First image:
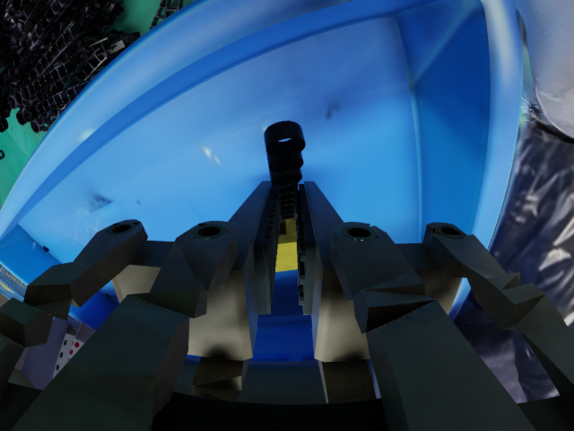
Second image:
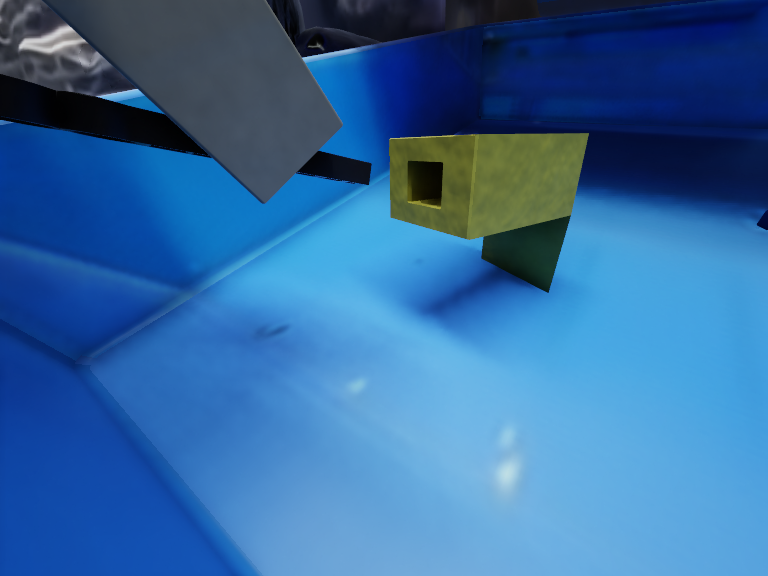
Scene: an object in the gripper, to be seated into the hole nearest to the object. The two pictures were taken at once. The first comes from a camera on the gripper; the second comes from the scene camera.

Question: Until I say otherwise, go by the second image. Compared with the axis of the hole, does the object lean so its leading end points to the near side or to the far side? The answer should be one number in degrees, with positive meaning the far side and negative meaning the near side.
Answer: 2.1

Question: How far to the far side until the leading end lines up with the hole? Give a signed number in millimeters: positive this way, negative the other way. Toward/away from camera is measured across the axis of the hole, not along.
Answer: -6.4

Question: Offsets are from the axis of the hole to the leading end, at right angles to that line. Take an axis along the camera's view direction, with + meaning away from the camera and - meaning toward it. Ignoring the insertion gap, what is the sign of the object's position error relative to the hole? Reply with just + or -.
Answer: +

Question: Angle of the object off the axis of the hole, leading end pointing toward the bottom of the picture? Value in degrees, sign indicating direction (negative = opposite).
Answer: 13.1

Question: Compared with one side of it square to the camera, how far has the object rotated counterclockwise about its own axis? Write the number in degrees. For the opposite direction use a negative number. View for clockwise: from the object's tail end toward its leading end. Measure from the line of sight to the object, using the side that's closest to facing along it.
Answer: 5.1

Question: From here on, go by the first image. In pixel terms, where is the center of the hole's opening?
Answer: (274, 226)

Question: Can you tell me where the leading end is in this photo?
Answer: (286, 217)

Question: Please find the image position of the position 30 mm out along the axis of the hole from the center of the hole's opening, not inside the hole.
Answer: (269, 193)

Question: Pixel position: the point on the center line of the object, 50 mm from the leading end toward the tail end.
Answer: (285, 166)

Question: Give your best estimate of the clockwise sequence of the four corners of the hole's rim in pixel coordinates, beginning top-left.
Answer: (261, 219), (285, 217), (287, 234), (262, 236)

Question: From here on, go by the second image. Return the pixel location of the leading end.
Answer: (361, 174)

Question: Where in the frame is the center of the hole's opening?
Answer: (423, 184)

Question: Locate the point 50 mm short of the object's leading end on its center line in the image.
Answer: (63, 112)

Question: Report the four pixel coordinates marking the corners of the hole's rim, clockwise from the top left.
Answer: (407, 160), (443, 162), (440, 209), (407, 202)

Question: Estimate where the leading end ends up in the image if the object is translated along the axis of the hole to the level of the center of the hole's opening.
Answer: (406, 170)

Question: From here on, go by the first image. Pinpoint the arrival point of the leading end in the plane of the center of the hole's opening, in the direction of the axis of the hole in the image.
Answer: (287, 229)
